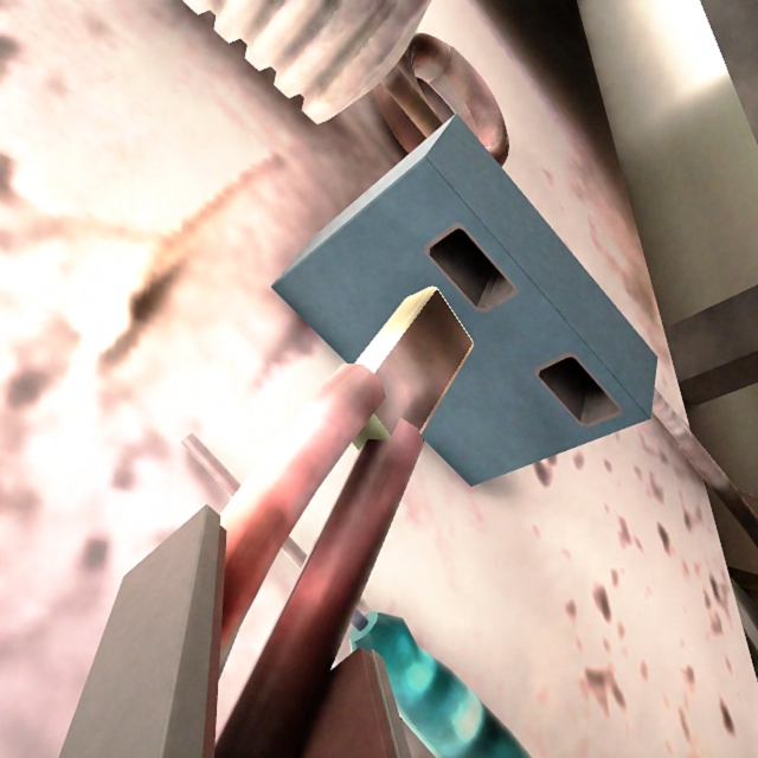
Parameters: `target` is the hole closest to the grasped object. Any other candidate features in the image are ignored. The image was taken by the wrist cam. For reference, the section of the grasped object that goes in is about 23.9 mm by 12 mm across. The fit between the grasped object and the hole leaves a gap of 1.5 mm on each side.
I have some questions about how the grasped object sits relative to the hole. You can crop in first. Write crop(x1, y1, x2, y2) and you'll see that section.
crop(210, 130, 560, 480)
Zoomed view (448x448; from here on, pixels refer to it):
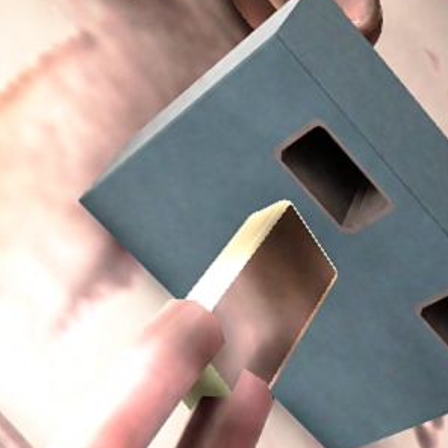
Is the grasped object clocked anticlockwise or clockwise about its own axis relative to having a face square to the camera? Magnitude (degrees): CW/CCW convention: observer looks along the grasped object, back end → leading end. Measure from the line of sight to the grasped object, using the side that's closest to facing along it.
31 deg clockwise
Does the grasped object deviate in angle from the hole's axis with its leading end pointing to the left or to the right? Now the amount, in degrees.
1 deg right
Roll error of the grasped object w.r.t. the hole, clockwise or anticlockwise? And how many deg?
7 deg clockwise
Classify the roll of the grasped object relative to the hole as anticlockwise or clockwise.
clockwise
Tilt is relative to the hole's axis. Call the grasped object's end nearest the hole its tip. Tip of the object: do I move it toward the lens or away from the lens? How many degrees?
Away from the lens, 2°
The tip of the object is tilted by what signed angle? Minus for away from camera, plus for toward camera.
+2°
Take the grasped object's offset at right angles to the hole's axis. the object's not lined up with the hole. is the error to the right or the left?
to the left
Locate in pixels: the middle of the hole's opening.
(333,179)
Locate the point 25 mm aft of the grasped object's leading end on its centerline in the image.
(256,308)
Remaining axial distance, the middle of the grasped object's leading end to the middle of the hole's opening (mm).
27.8 mm
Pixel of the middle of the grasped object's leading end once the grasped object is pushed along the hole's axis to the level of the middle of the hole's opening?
(326,175)
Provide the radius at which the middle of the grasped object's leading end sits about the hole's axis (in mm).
2.0
